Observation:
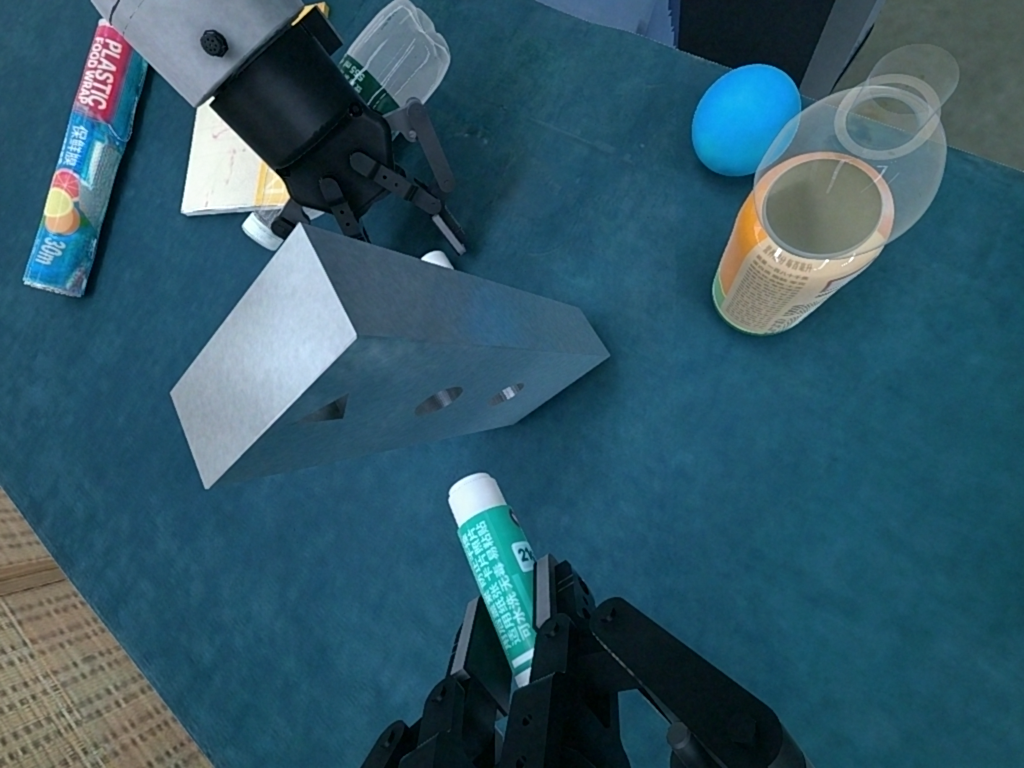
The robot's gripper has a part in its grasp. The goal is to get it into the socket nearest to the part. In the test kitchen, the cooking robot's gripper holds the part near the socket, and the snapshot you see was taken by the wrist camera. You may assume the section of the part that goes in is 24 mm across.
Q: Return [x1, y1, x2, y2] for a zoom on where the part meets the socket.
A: [310, 280, 660, 630]
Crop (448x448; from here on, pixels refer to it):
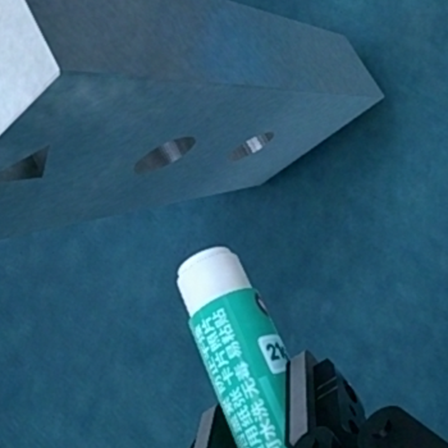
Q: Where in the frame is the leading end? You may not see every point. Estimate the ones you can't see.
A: (204, 262)
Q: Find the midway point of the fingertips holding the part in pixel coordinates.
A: (273, 418)
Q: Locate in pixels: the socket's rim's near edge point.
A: (160, 145)
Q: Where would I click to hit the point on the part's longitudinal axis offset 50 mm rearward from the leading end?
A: (267, 409)
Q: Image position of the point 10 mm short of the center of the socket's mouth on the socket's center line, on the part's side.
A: (177, 179)
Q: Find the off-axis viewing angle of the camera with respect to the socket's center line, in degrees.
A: 73 deg
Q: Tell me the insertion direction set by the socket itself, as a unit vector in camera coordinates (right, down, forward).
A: [-0.49, -0.84, 0.25]
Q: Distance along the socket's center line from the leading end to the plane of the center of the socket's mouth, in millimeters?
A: 40.7 mm
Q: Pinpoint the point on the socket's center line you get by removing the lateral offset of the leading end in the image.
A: (218, 256)
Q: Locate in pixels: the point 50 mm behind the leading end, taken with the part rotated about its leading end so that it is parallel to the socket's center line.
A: (278, 404)
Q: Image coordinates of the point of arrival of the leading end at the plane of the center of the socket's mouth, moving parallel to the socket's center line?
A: (150, 159)
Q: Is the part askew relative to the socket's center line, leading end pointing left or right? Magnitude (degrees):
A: right, 4 deg
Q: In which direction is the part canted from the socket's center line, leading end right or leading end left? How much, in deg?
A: right, 4 deg
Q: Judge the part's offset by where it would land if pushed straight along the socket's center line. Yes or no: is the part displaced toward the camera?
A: Yes
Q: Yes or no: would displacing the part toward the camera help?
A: No
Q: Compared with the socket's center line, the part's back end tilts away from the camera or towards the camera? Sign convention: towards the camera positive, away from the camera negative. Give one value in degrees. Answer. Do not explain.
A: 16
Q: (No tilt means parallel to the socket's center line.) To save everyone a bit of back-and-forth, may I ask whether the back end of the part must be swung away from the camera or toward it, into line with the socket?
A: Away
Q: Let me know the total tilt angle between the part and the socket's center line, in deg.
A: 17 deg
